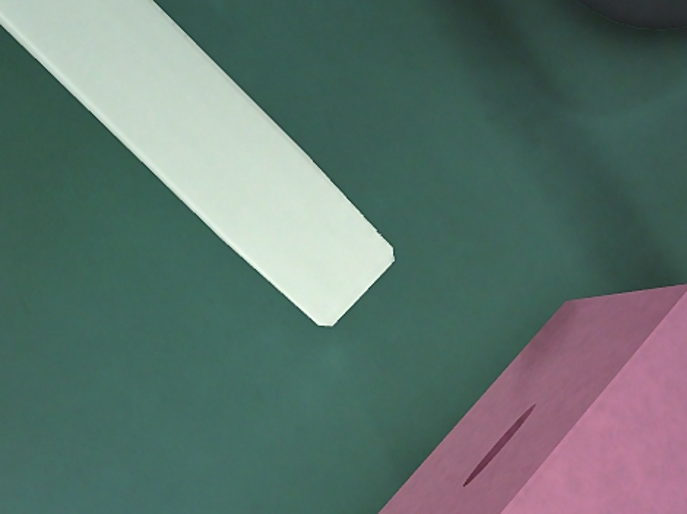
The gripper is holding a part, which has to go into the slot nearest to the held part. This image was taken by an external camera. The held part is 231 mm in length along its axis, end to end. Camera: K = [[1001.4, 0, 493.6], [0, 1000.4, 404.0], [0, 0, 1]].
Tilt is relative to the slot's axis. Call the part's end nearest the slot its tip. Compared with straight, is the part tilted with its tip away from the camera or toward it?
It's tilted with its tip toward the camera.

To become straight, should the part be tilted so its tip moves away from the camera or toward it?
It should be tilted so its tip moves away from the camera.

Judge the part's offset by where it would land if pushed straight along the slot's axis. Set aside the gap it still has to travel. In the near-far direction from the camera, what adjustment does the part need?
Move it farther from the camera.
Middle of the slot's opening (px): [499, 444]
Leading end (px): [363, 293]
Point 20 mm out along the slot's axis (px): [417, 357]
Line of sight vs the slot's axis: 69.0°
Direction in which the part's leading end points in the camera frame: [0.69, 0.68, 0.24]
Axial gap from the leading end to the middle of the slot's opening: 33.2 mm
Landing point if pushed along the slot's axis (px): [505, 443]
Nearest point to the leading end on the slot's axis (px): [358, 295]
